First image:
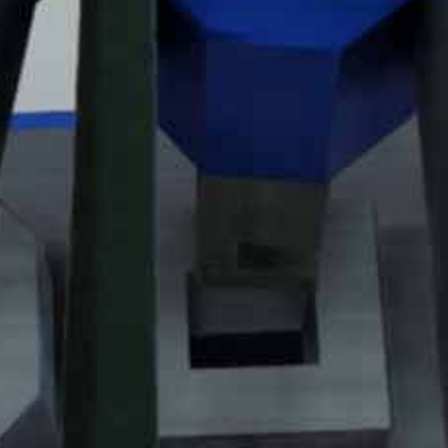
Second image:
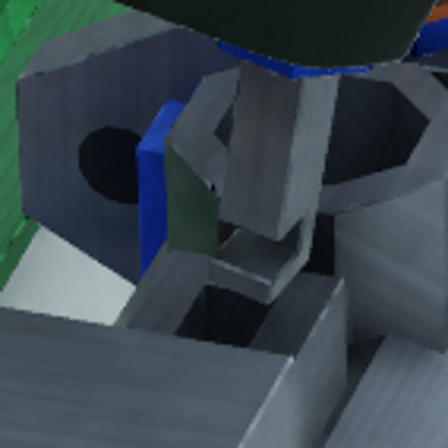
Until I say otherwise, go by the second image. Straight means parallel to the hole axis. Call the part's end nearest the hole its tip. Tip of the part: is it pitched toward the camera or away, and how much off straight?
Away, 4°
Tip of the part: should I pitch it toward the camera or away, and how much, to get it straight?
Toward, 4°
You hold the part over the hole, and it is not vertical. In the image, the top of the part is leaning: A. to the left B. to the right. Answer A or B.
B
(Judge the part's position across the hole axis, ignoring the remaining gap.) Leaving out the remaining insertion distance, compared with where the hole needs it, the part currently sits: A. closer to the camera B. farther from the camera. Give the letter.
A
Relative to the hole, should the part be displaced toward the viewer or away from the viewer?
Away from the viewer
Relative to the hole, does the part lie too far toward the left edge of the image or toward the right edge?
It lies too far toward the right edge.
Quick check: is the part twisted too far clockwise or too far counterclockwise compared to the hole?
clockwise
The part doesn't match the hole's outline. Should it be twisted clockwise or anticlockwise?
anticlockwise
